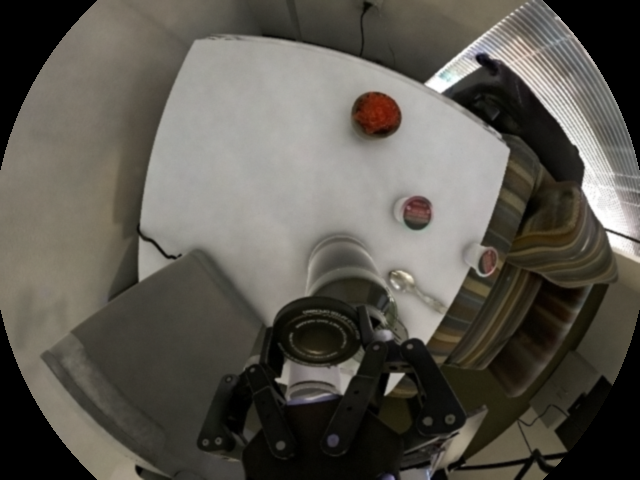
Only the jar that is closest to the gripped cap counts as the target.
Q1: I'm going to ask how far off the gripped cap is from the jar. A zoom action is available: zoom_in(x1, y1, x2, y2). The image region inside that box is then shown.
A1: zoom_in(190, 190, 440, 440)
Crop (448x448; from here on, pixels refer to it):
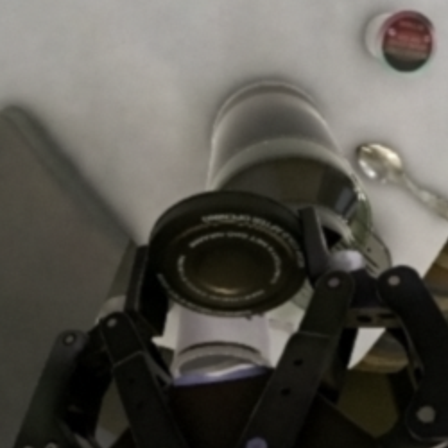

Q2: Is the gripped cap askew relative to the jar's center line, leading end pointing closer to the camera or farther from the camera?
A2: Closer

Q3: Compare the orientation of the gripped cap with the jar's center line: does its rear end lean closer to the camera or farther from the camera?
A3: Farther

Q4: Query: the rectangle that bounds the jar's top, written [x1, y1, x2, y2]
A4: [227, 218, 360, 318]

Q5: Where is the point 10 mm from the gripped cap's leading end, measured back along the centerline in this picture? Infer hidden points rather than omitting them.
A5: (229, 271)

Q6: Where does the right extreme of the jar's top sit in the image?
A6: (360, 264)

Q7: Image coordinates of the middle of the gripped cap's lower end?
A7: (229, 254)

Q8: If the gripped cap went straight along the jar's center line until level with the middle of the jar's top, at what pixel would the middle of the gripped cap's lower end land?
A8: (230, 246)

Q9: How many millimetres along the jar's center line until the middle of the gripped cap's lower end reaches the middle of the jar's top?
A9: 5.1 mm

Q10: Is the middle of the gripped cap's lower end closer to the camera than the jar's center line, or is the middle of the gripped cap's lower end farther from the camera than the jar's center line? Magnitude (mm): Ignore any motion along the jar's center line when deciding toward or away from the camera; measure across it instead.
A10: Closer, 18.4 mm

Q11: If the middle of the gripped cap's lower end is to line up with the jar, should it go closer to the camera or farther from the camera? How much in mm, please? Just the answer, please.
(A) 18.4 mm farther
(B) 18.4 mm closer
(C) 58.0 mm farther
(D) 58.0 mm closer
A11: A

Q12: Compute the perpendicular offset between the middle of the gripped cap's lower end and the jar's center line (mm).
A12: 32.8 mm
